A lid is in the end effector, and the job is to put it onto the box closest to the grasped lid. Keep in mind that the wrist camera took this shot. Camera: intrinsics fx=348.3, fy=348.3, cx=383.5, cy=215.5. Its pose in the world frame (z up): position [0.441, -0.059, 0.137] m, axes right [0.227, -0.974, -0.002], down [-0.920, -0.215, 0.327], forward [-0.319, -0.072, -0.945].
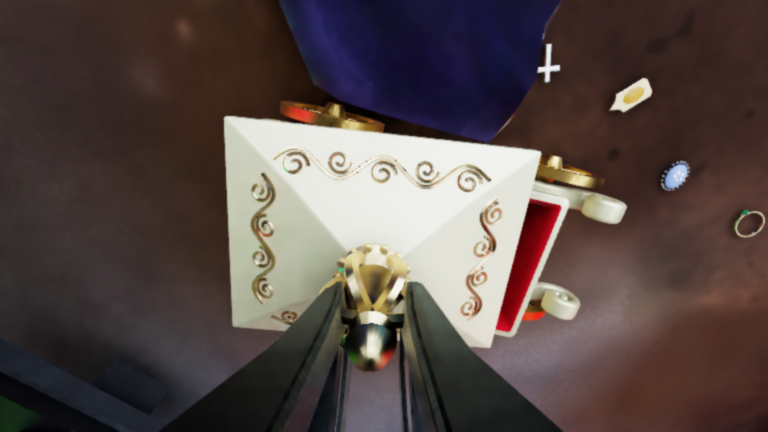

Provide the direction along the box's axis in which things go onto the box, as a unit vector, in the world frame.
[0.00, 0.00, -1.00]
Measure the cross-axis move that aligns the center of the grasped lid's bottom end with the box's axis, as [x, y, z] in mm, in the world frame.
[-7.0, -29.1, 0.0]
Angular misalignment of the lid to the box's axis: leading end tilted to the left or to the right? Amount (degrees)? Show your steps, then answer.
Leading end at [374, 243]
50 mm back along its center line: [370, 338]
If it were straight, that would be at [367, 335]
The difference has a component of 2.7 px to the right
At about 4.6 px/mm, that's 2.7 / 4.6 = 0.6 mm
Its rear end leans asin(0.6 / 50) = 1° that way, so its leading end points to the left
So: left, 1 degree
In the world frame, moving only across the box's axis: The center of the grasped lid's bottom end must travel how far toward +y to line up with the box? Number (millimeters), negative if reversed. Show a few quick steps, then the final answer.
Move to the right ≈ 24.1 mm, along [0.39, -0.92, 0.00]
Move further from the camera ≈ 17.8 mm, along [-0.92, -0.39, 0.00]
y: 24.1 × -0.92 + 17.8 × -0.39 = -29.1 mm
So: -29.1
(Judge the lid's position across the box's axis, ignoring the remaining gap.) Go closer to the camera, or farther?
Farther.
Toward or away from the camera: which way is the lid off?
Toward the camera
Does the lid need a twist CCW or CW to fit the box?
It needs a 7° twist CW.
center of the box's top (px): [439, 253]
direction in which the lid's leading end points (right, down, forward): [-0.01, -0.34, 0.94]
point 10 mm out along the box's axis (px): [443, 264]
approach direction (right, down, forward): [0.00, -0.33, 0.95]
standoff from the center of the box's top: 20.0 mm
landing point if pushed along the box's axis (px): [375, 223]
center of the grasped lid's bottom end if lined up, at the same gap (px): [448, 276]
